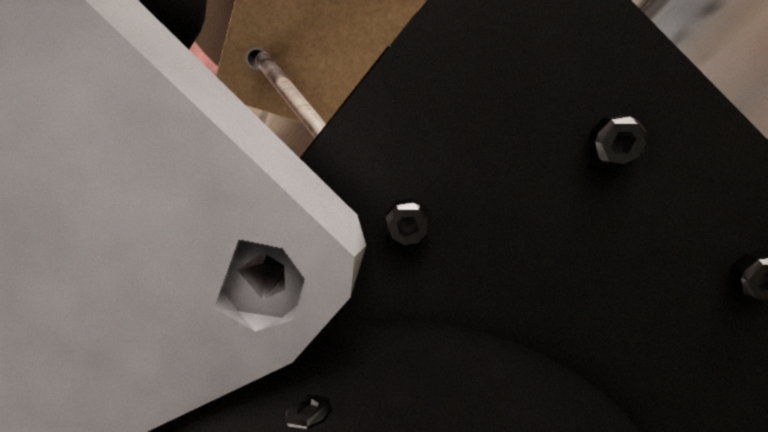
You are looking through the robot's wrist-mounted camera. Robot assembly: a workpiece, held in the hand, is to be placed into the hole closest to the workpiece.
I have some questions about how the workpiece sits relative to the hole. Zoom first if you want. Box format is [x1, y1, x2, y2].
[210, 10, 310, 110]
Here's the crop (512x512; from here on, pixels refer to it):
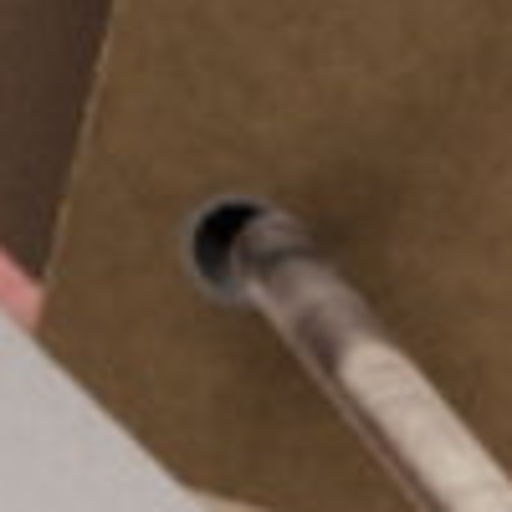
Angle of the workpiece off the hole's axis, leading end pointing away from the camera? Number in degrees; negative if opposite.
-5
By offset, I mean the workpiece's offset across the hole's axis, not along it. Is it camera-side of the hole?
Yes.
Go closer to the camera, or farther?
Farther.
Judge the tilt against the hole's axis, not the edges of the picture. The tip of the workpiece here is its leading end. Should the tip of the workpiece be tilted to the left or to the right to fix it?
The tip should be tilted to the right.
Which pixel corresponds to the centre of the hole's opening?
[242, 251]
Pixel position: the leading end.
[267, 252]
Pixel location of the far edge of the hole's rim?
[236, 298]
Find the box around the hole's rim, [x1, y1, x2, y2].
[193, 203, 290, 298]
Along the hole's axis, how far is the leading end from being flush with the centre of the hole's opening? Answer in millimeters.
3 mm
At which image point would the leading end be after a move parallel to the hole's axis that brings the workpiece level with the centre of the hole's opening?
[269, 240]
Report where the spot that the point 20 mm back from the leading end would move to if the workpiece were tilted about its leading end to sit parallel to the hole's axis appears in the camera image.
[257, 340]
